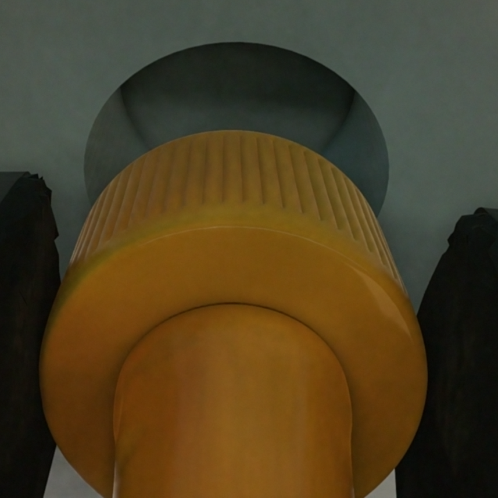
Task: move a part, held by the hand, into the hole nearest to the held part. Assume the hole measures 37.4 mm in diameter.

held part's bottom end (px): (230, 275)
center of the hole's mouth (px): (234, 185)
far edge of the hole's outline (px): (232, 294)
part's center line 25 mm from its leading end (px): (232, 450)
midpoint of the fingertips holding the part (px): (233, 289)
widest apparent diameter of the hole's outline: 305 px
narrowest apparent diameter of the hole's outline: 251 px
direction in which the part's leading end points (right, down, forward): [0.02, -0.36, 0.93]
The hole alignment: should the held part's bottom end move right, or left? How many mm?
0 mm
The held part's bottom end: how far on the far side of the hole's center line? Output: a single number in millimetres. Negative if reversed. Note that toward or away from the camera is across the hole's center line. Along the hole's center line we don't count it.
0
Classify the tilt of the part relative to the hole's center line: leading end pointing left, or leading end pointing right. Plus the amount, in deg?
left, 1°
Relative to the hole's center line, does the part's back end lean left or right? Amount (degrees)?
right, 1°
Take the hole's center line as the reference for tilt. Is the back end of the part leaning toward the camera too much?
Yes
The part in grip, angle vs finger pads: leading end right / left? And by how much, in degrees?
0°
